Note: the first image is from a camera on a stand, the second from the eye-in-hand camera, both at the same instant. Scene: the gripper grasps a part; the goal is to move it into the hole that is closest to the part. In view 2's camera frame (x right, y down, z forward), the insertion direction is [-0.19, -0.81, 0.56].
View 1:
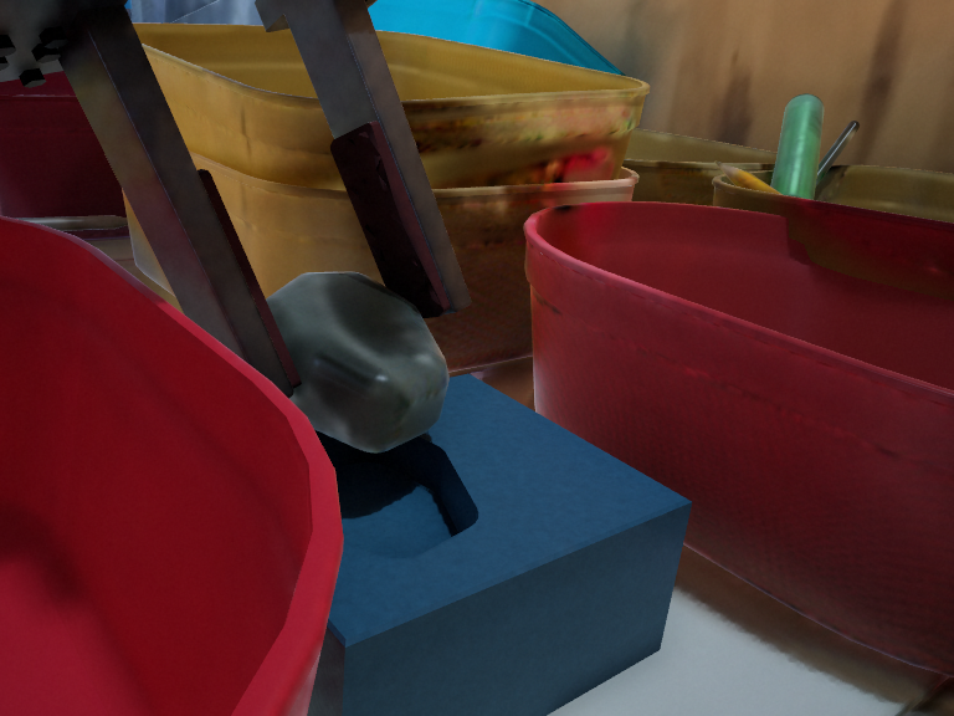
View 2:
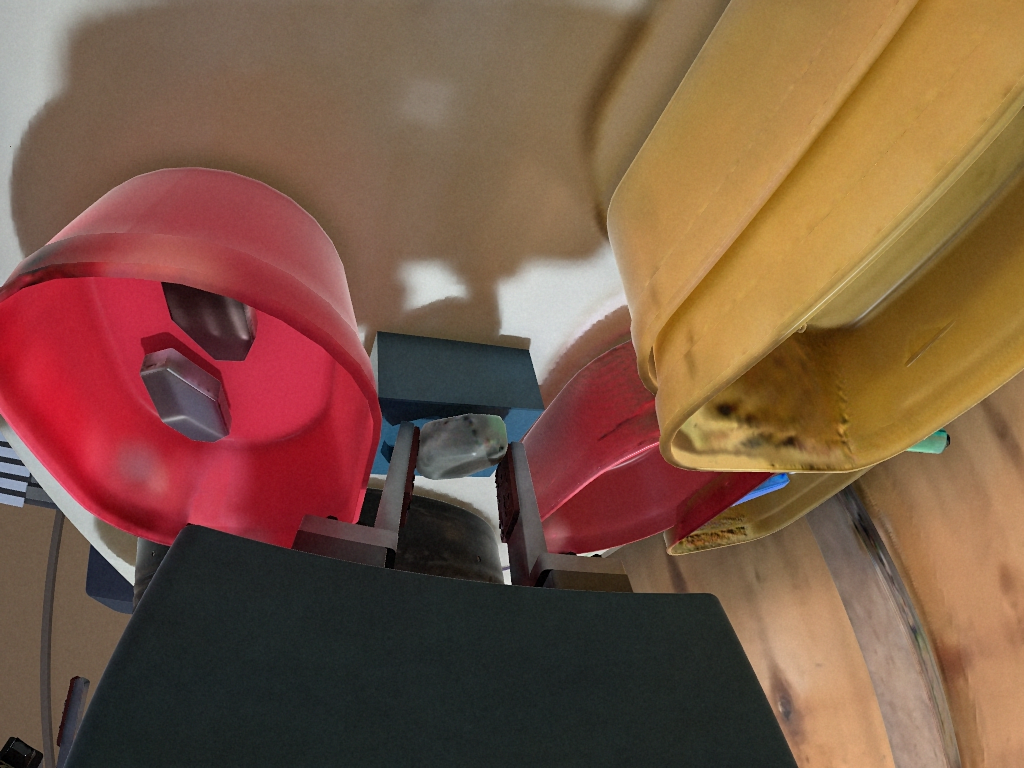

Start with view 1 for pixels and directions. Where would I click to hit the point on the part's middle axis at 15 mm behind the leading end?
[362, 325]

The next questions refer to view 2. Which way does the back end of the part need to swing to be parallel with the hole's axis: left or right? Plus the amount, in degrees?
Right, 2°

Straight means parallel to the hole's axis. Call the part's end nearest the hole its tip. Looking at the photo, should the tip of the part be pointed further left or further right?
It should be pointed further left.

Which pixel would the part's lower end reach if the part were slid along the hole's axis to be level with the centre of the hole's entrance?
[454, 416]

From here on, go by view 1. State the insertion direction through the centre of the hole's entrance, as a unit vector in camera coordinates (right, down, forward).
[-0.09, 0.93, 0.35]

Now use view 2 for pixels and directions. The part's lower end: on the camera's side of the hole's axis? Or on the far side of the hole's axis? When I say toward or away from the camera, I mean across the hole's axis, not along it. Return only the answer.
Camera's side

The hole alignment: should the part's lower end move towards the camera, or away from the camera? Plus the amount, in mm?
Away, 19.9 mm

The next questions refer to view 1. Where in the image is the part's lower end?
[349, 389]

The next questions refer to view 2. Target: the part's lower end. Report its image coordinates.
[456, 429]

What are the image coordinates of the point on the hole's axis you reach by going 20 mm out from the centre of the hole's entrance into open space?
[425, 484]

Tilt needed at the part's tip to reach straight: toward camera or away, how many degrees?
Away, 12°

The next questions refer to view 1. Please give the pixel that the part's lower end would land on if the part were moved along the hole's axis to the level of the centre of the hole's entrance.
[348, 416]

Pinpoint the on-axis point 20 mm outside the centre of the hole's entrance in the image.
[380, 374]

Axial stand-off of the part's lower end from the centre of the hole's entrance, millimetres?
6.1 mm

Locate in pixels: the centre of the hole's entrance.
[374, 478]

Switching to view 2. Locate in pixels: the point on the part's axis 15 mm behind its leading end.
[460, 464]

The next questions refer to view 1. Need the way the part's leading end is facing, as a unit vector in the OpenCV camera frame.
[-0.24, 0.85, 0.47]

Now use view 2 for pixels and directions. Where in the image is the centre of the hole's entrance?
[421, 443]

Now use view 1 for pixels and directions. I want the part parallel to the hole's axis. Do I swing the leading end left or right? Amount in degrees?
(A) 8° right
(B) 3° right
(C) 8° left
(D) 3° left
A

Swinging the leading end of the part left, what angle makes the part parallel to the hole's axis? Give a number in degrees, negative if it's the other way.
-8
